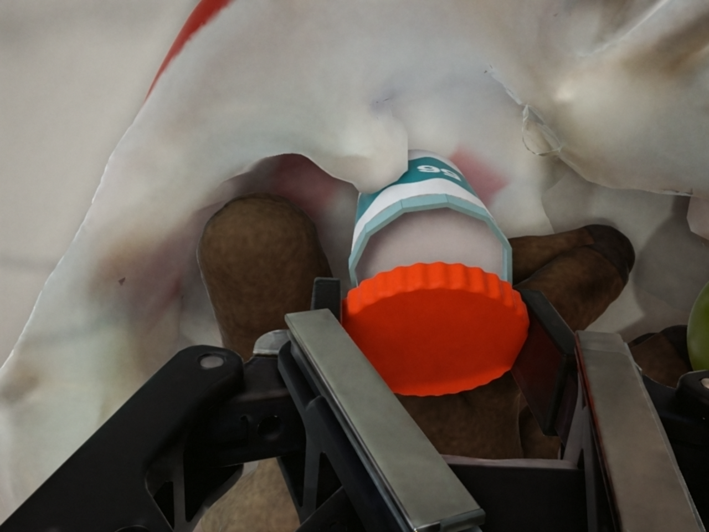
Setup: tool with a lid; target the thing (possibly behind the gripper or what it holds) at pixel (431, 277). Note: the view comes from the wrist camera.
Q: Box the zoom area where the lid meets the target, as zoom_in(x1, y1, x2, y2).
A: zoom_in(270, 160, 570, 460)
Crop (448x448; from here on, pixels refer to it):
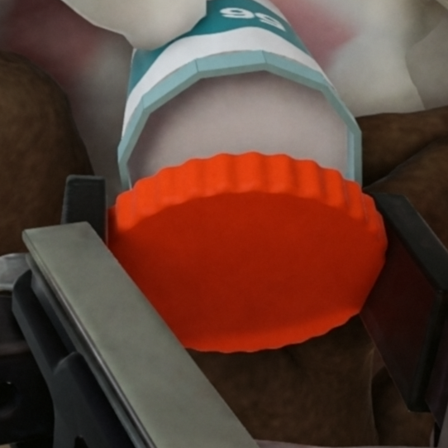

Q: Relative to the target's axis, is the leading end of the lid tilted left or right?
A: Right

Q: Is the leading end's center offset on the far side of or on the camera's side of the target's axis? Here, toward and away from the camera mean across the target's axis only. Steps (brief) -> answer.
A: Leading end at [236, 244], target at [241, 175]
Gap along the axis ≈ 9.6 mm
Pushed straight on, it lands at [230, 215]
Its miss has a component of 36.2 px away from the camera
Scale that way ≈ 4.44 px/mm
Offset = 36.2 / 4.44 = 8.2 mm
Answer: Far side

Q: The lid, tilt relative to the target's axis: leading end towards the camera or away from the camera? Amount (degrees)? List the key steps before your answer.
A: If it were straight, the lid would be seen about 37° from end-on
It's seen about 54° from end-on
Its rear end leans 54 - 37 = 17° away from the camera, so its leading end points towards the camera
Answer: Towards, 17°
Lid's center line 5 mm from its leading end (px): [238, 267]
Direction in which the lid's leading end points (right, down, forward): [0.00, -0.75, 0.66]
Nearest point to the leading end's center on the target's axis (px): [248, 204]
